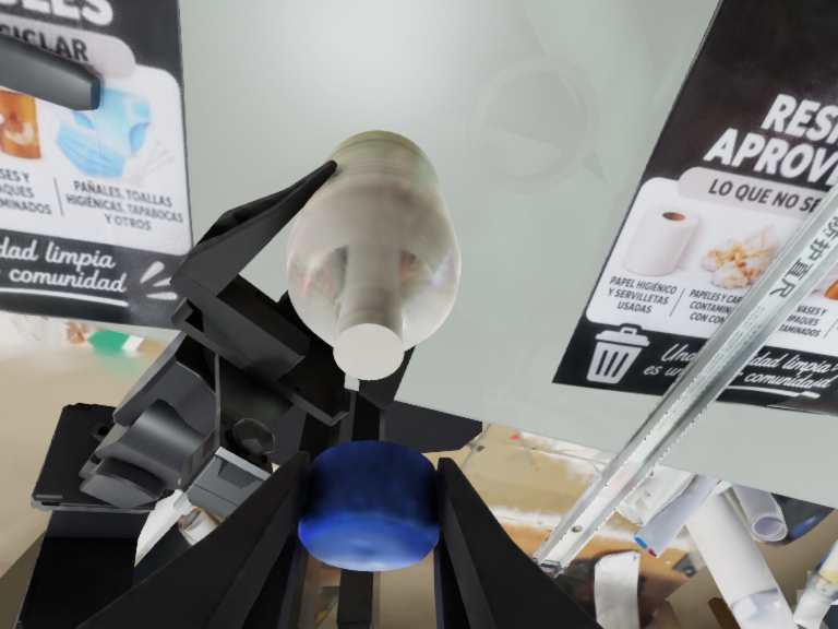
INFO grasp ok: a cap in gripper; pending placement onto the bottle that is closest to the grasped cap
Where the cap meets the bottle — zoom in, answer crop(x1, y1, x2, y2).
crop(160, 180, 590, 610)
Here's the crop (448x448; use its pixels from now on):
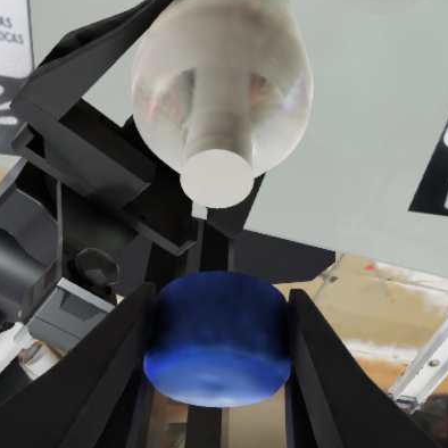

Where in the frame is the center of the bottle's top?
(217, 180)

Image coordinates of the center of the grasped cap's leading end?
(222, 308)

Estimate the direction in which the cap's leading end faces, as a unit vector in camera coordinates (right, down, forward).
[-0.01, -0.65, 0.76]

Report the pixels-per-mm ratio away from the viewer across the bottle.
2.4

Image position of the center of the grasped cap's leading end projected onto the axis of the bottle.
(206, 339)

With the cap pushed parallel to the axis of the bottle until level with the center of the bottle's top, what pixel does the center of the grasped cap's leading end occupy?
(228, 153)

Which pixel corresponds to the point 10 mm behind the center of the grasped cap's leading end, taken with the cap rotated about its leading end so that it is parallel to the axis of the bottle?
(220, 350)

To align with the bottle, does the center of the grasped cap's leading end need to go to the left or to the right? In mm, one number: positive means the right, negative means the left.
-3.1

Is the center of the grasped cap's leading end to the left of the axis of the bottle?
No

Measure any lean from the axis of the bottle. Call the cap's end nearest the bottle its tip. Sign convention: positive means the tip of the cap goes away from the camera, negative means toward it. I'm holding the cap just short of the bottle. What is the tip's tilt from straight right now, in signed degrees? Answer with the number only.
-9

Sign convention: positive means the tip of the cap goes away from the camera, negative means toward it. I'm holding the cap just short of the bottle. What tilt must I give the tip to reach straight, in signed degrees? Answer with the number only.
9

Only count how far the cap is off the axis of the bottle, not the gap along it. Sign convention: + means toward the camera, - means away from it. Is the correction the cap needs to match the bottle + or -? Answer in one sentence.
The correction is -.

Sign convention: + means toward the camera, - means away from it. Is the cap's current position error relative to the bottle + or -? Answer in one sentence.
The error is +.
